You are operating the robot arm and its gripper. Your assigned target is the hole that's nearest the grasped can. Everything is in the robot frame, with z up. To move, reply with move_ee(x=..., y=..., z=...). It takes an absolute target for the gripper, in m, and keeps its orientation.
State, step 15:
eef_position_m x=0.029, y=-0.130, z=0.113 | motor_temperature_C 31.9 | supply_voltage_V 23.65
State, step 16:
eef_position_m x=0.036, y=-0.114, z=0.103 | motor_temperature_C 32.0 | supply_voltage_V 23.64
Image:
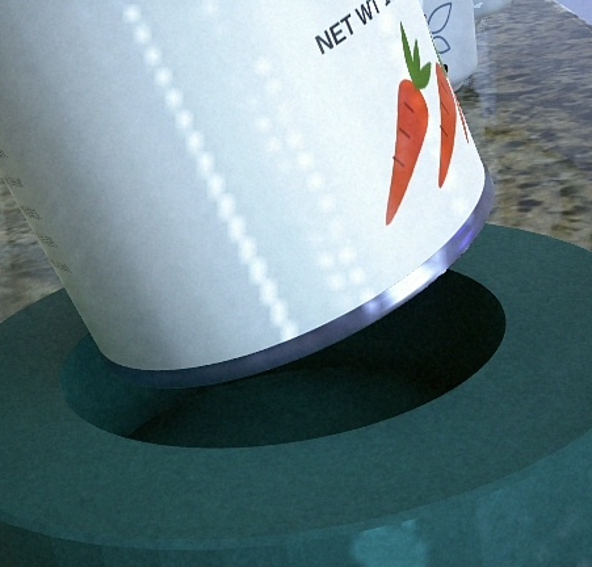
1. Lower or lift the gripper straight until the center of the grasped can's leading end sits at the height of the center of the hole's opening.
move_ee(x=0.036, y=-0.114, z=0.092)
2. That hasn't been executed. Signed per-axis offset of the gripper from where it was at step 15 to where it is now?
x=0.007, y=0.016, z=-0.010
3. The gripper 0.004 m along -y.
move_ee(x=0.036, y=-0.118, z=0.103)
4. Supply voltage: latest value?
23.64 V
